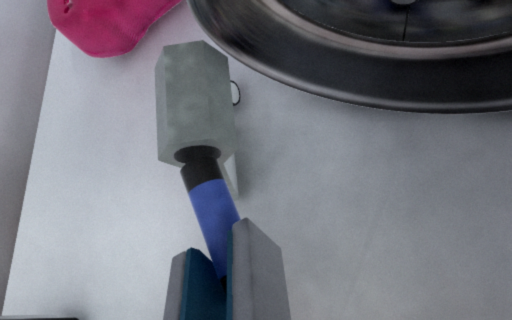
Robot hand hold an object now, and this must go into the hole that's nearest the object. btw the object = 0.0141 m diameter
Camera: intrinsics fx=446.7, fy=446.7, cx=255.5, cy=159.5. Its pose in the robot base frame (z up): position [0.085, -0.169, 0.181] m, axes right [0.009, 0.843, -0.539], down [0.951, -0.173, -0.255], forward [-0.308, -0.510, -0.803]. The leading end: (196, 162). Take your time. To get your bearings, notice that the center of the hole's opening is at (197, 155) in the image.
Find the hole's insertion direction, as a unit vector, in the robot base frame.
[-0.99, -0.13, 0.00]
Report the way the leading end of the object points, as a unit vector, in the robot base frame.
[-0.93, -0.34, 0.16]
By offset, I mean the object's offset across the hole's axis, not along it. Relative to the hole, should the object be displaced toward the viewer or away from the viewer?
Away from the viewer
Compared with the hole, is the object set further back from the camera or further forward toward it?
Further forward
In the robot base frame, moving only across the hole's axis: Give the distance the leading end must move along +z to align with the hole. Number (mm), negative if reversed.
-2.5
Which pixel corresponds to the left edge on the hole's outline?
(173, 156)
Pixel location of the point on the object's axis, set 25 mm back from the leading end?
(221, 225)
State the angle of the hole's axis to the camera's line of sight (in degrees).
67 degrees
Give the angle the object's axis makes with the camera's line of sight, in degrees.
68 degrees
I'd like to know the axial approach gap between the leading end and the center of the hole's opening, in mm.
3.8 mm
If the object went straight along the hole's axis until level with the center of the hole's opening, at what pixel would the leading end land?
(196, 152)
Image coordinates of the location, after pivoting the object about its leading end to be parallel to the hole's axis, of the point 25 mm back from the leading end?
(201, 229)
